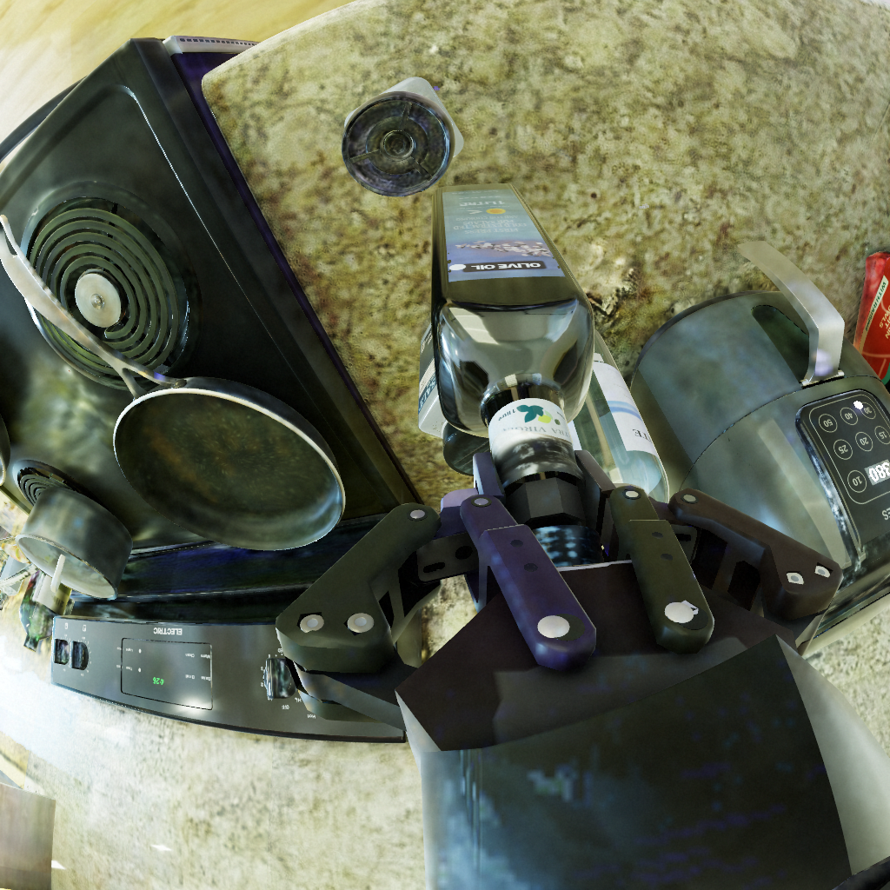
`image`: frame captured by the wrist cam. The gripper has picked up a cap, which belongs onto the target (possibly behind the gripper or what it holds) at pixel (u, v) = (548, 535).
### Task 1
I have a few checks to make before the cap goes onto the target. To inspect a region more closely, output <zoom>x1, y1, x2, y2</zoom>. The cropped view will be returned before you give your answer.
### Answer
<zoom>470, 460, 630, 620</zoom>
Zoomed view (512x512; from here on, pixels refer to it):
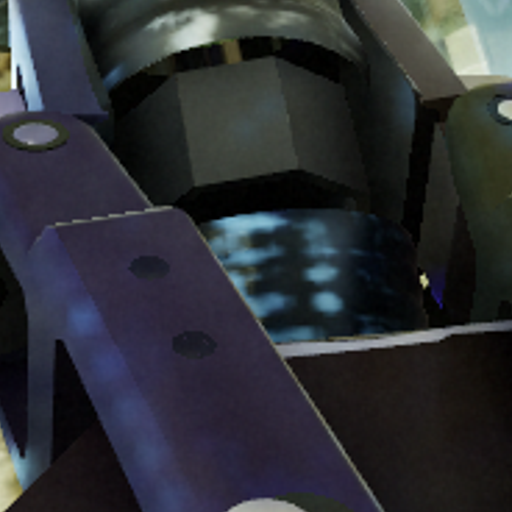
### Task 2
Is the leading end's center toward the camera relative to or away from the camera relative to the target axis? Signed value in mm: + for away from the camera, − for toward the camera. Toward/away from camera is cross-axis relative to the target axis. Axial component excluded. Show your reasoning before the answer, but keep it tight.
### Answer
Leading end at (256, 271), target at (251, 242)
Gap along the axis ≈ 5.3 mm
Pushed straight on, it lands at (248, 226)
Its miss has a component of 16.4 px toward the camera
Scale that way ≈ 4.83 px/mm
Offset = 16.4 / 4.83 = 3.4 mm
Answer: -3.4
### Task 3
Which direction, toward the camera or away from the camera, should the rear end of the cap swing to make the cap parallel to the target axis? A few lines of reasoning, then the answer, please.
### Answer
If it were straight, the cap would be seen about 61° from end-on
It's seen about 71° from end-on
Its rear end leans 71 - 61 = 10° away from the camera, so its leading end points toward the camera
Answer: toward
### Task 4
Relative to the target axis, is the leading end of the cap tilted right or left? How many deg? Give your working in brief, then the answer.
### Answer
Leading end at (256, 271)
10 mm back along its center line: (267, 366)
If it were straight, that would be at (271, 359)
The difference has a component of 5.2 px left
At about 10.29 px/mm, that's 5.2 / 10.29 = 0.5 mm
Its rear end leans asin(0.5 / 10) = 3° that way, so its leading end points right
Answer: 3° right
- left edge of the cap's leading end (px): (97, 293)
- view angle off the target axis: 60°
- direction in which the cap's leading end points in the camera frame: [-0.02, -0.84, 0.55]
